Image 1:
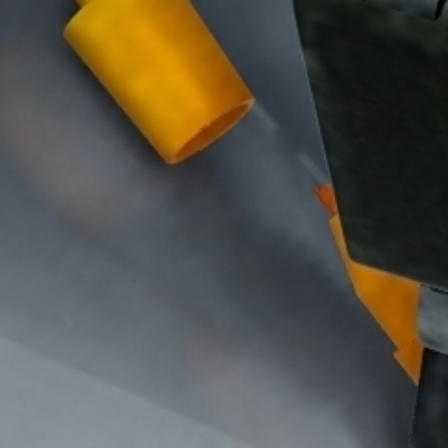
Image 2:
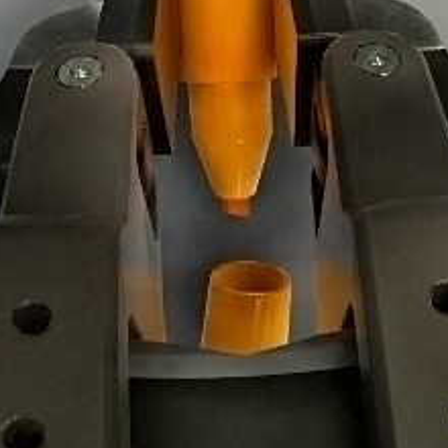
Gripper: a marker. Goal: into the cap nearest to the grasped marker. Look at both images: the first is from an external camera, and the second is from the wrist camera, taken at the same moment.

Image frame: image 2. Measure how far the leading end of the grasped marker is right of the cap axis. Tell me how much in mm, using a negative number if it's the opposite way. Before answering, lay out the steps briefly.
Leading end at (239, 219), cap at (251, 277)
Gap along the axis ≈ 16.0 mm
Pushed straight in, it lands at (232, 294)
Its miss has a component of 16.8 px left
Scale that way ≈ 5.26 px/mm
Offset = 16.8 / 5.26 = 3.2 mm
Answer: -3.2

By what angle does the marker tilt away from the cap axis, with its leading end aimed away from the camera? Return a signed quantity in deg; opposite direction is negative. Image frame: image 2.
-2

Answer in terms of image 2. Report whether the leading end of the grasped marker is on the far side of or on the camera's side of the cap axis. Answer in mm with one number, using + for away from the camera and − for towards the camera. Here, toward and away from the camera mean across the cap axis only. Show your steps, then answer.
Image 2: leading end at (239, 219), cap at (251, 277)
Image 1: leading end at (322, 182), cap at (211, 131)
Let g be the gap along the axis, d the offset away from image 2's camera, and s the offset to the right in image 2
s ≈ -3.2 mm
In image 2 it looks 10.5 mm out along the axis: 0.89 g + 0.45 d + 0.01 s = 10.5
In image 1 it looks 8.7 mm across the axis (right is positive): -0.85 d - 0.53 s = 8.7
Solving: g = 16.0 mm, d = -8.2 mm
Answer: -8.2
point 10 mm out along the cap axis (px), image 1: (251, 186)
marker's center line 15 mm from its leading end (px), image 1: (386, 262)
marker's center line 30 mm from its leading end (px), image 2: (230, 55)
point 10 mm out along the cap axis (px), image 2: (255, 233)
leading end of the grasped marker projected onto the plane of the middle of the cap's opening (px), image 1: (257, 95)
